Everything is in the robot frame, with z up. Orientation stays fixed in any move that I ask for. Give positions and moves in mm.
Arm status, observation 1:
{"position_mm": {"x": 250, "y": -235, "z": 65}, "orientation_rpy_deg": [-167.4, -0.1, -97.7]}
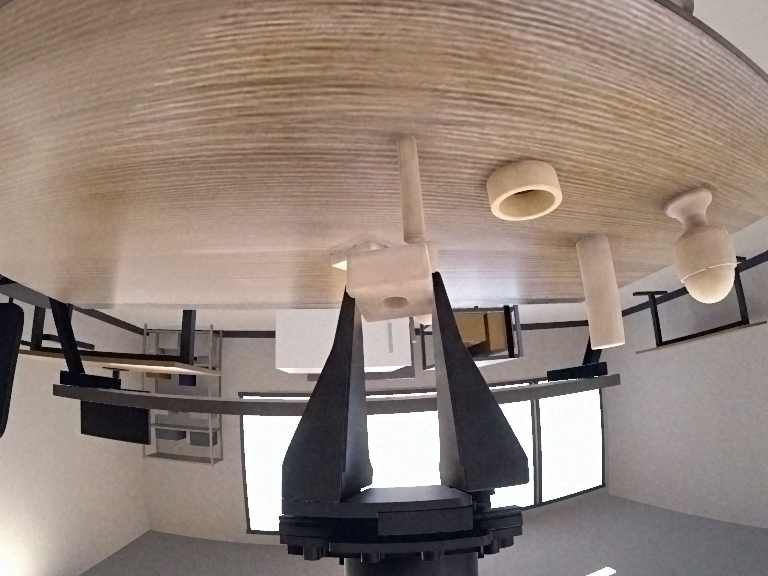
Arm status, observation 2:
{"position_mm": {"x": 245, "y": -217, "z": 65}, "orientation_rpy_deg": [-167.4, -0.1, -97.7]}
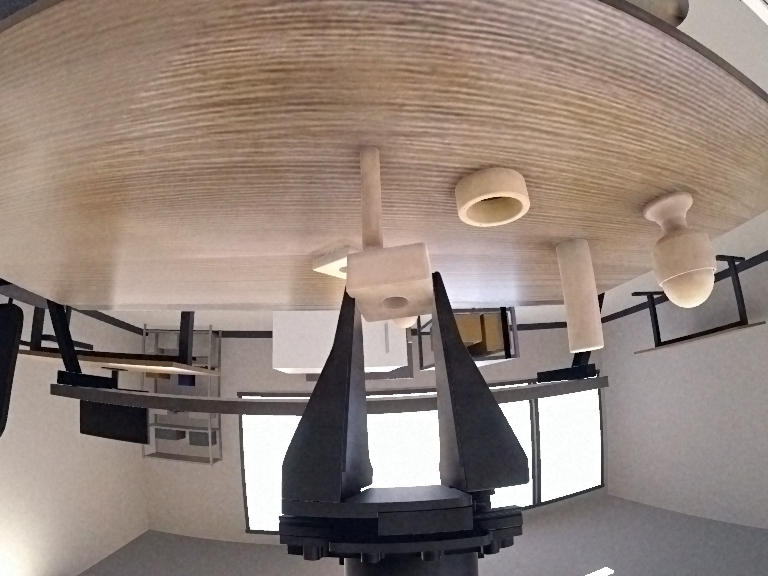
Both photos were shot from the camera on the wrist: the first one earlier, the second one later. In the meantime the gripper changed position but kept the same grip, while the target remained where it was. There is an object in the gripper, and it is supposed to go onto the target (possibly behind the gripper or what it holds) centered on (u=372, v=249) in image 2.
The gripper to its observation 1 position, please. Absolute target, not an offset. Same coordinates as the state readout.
{"x": 250, "y": -235, "z": 65}
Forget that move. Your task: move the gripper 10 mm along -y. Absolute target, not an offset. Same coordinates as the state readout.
{"x": 245, "y": -227, "z": 65}
